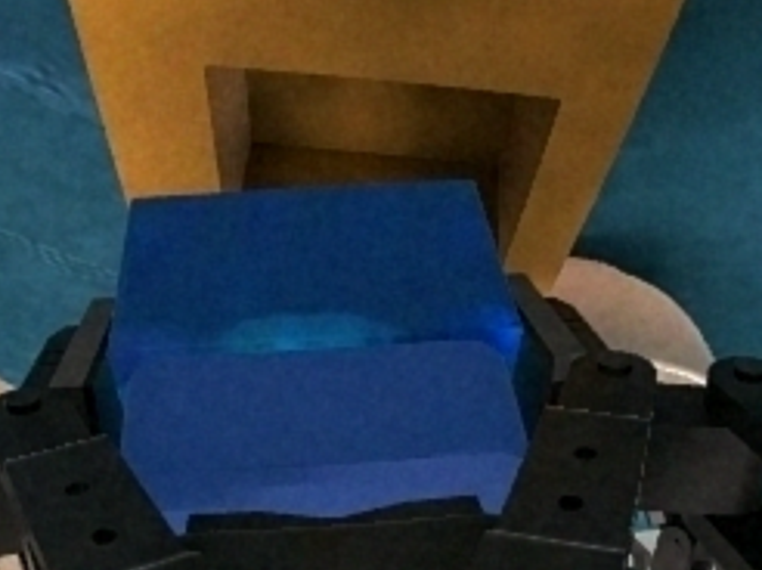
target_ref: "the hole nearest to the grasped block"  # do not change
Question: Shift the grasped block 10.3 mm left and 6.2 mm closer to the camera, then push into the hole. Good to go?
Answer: No. That move goes the wrong way. Swing the grasped block's tail end 8.8 deg left and 18.6 deg farther from the camera, pivoting on its leading end. Twist it 2.1 deg clockwise, as seen from its tail end. Shift the grasped block 10.3 mm right and 6.2 mm closer to the camera. Then slide it straight in.

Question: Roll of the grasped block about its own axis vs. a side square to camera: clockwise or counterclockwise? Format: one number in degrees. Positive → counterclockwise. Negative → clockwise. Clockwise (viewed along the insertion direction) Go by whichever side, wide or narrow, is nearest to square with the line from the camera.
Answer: -1.5

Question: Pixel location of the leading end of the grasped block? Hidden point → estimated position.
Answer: x=308, y=313

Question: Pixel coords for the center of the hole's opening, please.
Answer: x=372, y=186

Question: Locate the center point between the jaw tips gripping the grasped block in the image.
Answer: x=311, y=339

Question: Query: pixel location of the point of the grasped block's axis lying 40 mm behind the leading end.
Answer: x=321, y=478

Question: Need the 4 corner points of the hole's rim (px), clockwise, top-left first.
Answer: x=203, y=64, x=563, y=99, x=498, y=277, x=229, y=251

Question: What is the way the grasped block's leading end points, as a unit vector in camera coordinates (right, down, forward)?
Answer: [-0.07, -0.64, 0.77]

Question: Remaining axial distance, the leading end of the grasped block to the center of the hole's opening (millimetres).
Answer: 28.5 mm

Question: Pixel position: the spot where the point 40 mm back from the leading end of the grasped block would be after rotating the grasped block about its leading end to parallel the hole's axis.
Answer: x=283, y=506

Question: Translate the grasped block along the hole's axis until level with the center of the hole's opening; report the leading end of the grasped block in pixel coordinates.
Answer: x=323, y=197

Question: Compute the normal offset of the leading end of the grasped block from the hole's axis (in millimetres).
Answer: 12.0 mm
